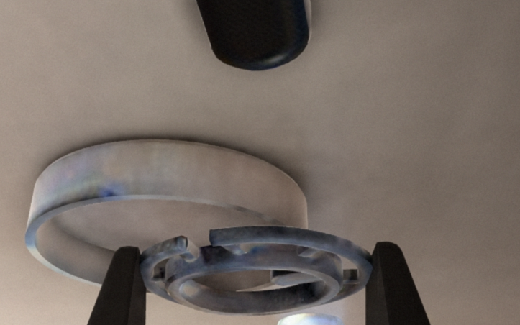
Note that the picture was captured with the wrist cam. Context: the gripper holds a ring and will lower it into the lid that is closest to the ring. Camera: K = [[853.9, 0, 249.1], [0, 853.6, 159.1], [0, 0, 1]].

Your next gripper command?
Shift the ring 14 mm left and 5 mm away from the camera. Then slide it straight in.
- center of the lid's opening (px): [168, 253]
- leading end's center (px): [250, 266]
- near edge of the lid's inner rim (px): [164, 198]
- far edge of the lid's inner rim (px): [171, 294]
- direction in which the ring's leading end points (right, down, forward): [0.00, -0.90, 0.43]
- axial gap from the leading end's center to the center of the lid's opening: 3 mm
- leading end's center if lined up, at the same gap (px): [167, 272]
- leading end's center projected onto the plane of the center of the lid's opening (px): [251, 246]
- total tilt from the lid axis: 2 degrees
